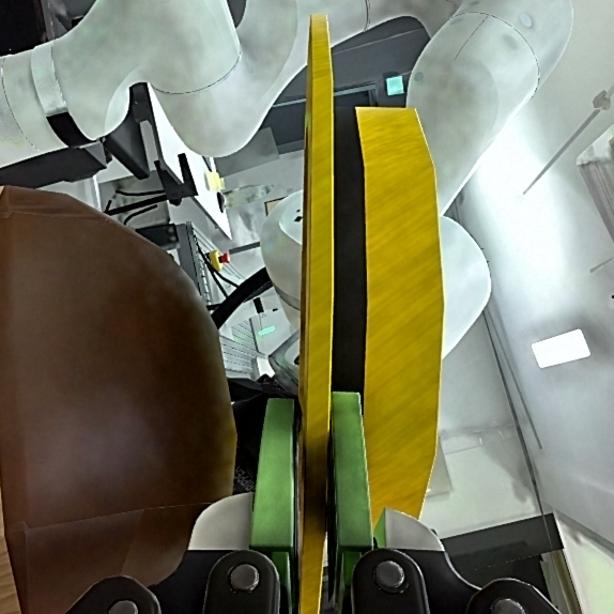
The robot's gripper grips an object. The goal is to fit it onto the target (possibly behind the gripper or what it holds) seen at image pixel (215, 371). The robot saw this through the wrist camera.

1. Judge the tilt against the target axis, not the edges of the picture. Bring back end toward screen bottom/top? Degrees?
Toward screen top, 16°
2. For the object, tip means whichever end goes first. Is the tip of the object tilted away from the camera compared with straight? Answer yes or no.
no
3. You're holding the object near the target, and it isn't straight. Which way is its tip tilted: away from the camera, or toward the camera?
toward
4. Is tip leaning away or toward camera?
toward
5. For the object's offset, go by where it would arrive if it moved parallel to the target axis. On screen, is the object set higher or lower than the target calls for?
higher
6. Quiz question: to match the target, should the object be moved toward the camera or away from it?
Toward it
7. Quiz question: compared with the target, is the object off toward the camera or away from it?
Away from it
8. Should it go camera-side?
Yes.
